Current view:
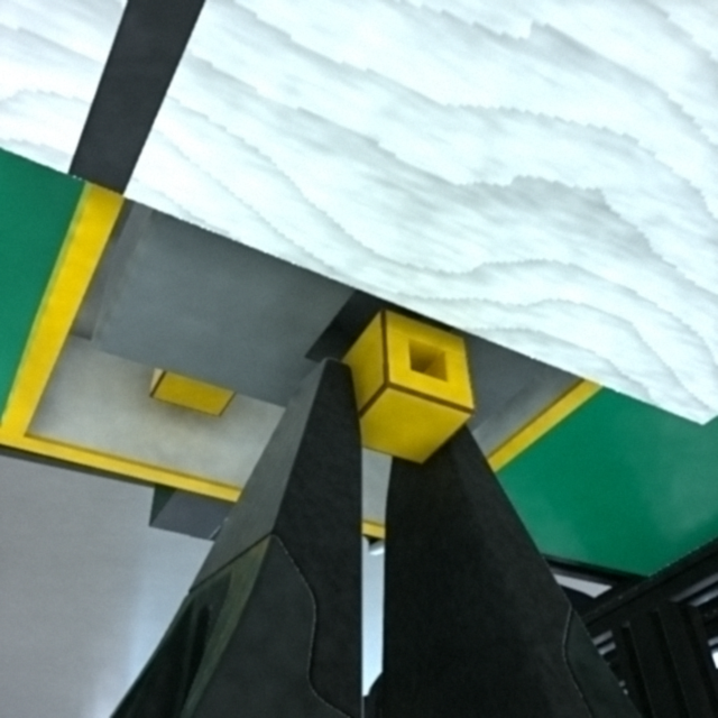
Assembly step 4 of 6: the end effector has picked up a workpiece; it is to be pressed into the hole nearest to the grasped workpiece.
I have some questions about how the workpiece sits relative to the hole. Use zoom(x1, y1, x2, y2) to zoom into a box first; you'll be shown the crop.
zoom(210, 190, 590, 570)
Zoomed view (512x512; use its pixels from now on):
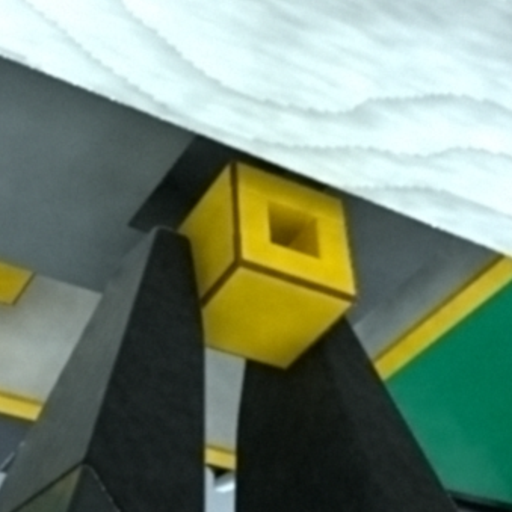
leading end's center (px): [256, 217]
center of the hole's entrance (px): [226, 205]
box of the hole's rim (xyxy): [125, 131, 330, 268]
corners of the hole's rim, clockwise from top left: [198, 131], [330, 183], [249, 268], [125, 226]
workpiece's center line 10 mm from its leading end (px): [261, 289]
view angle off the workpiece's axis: 48°
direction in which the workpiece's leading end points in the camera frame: [-0.02, -0.75, 0.66]
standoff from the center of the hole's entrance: 3.8 mm
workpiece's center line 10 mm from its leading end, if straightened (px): [263, 289]
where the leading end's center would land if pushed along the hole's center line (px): [254, 191]

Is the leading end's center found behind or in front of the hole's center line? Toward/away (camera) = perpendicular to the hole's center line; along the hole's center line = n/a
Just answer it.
in front

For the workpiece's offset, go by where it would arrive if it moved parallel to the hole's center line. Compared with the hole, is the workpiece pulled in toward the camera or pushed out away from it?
Pulled in

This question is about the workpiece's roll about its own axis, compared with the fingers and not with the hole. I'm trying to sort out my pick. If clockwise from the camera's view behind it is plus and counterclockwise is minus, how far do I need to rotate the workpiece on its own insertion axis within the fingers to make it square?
2°

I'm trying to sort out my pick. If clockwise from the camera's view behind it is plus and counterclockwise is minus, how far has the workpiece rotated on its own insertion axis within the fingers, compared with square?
-2°
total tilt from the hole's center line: 1°
